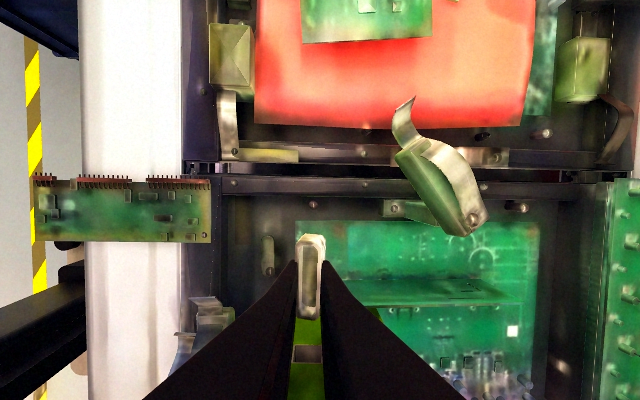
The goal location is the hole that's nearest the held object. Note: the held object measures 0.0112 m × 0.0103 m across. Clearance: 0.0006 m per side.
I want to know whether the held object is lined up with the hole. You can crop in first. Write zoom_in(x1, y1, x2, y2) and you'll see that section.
zoom_in(200, 180, 420, 400)
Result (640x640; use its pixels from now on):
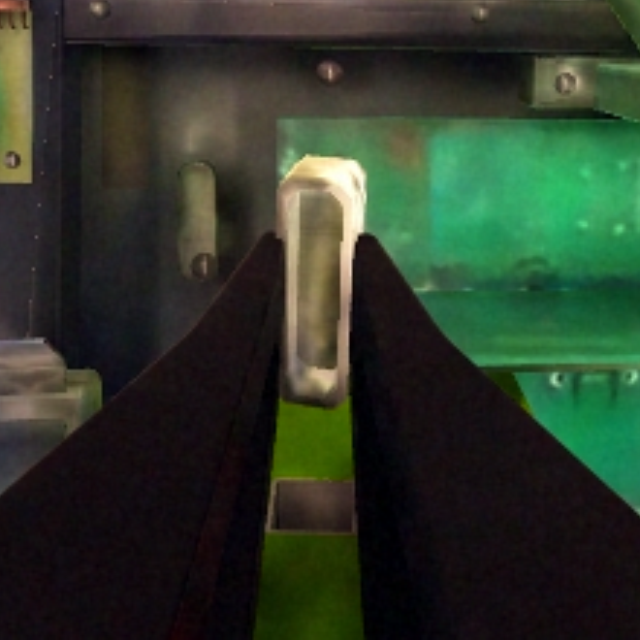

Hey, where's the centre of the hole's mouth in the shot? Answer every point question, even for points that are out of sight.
(315, 504)

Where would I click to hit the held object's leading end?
(316, 385)

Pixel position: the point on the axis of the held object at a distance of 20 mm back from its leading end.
(320, 266)

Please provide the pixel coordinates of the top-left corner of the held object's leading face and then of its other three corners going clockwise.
(292, 361), (355, 370), (343, 412), (275, 401)

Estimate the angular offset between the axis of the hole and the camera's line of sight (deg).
56

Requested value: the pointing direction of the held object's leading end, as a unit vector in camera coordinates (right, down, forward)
[-0.04, 0.98, 0.20]

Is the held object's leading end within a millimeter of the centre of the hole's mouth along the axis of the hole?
No

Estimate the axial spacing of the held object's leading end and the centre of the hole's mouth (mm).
16.3

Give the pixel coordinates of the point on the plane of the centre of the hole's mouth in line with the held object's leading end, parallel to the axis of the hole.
(314, 487)

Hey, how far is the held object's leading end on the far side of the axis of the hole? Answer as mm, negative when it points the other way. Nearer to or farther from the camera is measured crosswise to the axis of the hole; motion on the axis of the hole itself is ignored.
4.2

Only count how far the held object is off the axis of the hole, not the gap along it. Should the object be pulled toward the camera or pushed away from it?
pulled

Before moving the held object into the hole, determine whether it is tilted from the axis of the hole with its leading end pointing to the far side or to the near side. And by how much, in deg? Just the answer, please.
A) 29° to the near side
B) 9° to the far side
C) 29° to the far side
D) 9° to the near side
B

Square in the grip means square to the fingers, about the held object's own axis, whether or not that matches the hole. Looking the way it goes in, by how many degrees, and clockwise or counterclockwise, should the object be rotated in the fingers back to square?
It should be rotated 13° counterclockwise back to square.

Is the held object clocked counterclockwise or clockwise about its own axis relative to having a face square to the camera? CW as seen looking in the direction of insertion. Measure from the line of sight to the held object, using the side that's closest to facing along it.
Clockwise

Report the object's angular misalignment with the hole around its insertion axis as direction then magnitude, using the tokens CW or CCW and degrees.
CW 11

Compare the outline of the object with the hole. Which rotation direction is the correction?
Counterclockwise
